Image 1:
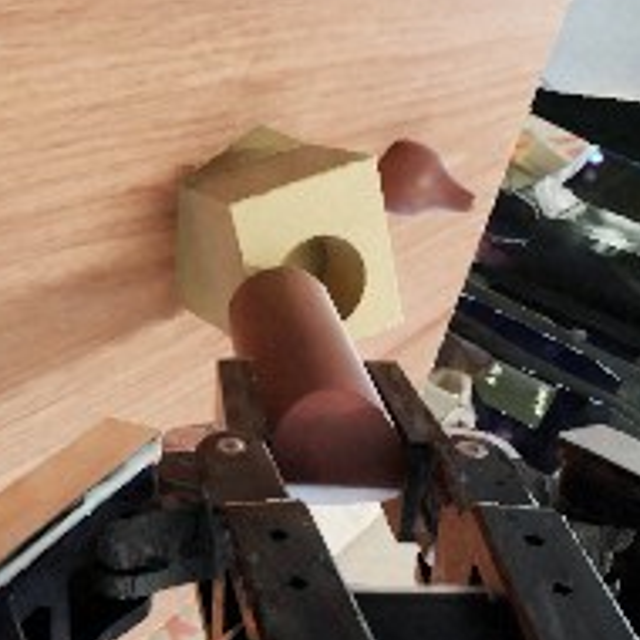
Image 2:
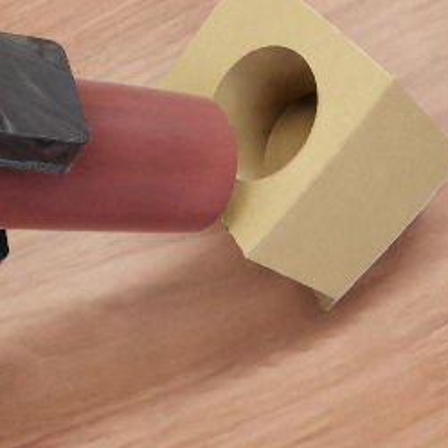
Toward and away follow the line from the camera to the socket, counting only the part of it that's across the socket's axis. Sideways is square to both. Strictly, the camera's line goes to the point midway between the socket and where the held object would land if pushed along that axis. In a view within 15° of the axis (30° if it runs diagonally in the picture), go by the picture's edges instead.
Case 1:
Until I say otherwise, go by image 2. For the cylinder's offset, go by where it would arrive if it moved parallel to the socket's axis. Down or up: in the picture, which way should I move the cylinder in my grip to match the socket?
up
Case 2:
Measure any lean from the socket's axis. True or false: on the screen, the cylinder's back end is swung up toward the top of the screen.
False
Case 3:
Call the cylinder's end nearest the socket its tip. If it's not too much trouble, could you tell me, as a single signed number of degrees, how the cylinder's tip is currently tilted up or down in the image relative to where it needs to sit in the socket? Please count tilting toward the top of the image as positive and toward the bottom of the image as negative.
+17°
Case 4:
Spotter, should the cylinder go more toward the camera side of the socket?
Yes
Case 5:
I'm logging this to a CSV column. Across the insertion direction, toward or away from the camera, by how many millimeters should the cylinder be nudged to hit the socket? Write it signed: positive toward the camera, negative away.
3.3
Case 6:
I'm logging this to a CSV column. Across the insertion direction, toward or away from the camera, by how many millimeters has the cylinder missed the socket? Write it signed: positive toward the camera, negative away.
-3.3
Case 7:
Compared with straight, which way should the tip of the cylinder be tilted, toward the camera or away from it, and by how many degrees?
Away from the camera, 2°
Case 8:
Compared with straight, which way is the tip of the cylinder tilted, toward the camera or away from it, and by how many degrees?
Toward the camera, 2°
